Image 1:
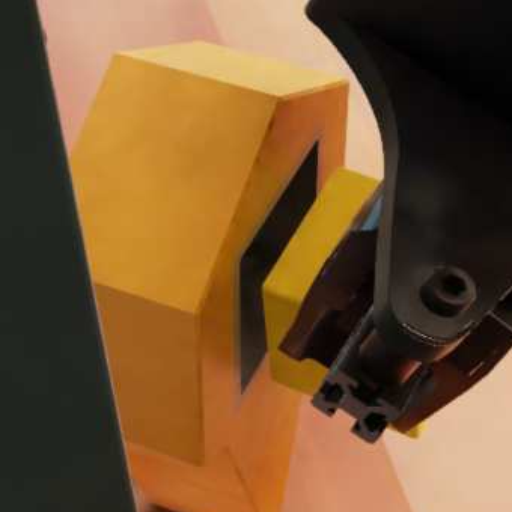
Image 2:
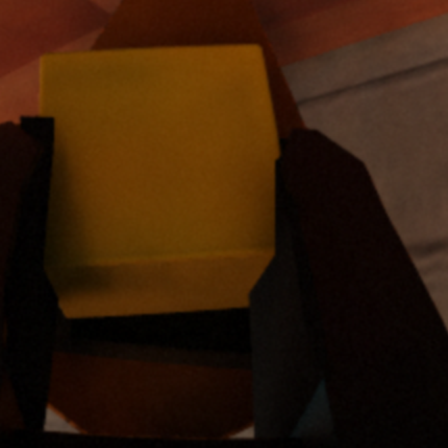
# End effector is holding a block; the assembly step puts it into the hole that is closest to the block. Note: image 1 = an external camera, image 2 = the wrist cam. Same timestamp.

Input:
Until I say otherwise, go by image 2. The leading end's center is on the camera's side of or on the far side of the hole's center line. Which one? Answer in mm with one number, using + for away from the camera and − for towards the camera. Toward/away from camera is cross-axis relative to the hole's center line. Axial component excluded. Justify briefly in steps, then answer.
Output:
Image 2: leading end at [153, 225], hole at [165, 245]
Image 1: leading end at [302, 273], hole at [279, 267]
Let g be the gap along the axis, d the offset away from image 2's camera, and s the offset to the right in image 2
s ≈ -1.5 mm
In image 2 it looks 3.3 mm out along the axis: 0.3 g + 0.96 d + 0.02 s = 3.3
In image 1 it looks 4.2 mm out along the axis: 0.96 g + 0.23 d - 0.14 s = 4.2
Solving: g = 3.6 mm, d = 2.3 mm
Answer: 2.3
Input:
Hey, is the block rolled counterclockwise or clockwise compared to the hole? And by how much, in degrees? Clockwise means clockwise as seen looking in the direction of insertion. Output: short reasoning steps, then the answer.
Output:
Across its leading end, its midline runs from [62, 230] to [243, 220]
Matched to the hole, that would run from [63, 215] to [244, 234]
So it's rolled about 10° counterclockwise
Answer: 10° counterclockwise
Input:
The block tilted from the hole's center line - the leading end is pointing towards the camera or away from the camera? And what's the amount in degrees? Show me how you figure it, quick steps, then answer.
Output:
If it were straight, the block would be seen about 19° from end-on
It's seen about 20° from end-on
Its rear end leans 20 - 19 = 1° away from the camera, so its leading end points towards the camera
Answer: 1° towards
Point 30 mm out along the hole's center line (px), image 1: [442, 316]
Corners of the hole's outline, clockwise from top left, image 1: [318, 137], [313, 272], [240, 396], [239, 260]
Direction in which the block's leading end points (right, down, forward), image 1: [-0.88, -0.33, 0.34]
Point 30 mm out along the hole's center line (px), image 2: [158, 171]
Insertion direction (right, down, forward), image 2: [0.05, 0.40, 0.91]
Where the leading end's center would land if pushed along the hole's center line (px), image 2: [154, 232]
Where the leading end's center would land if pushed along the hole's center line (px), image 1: [283, 268]
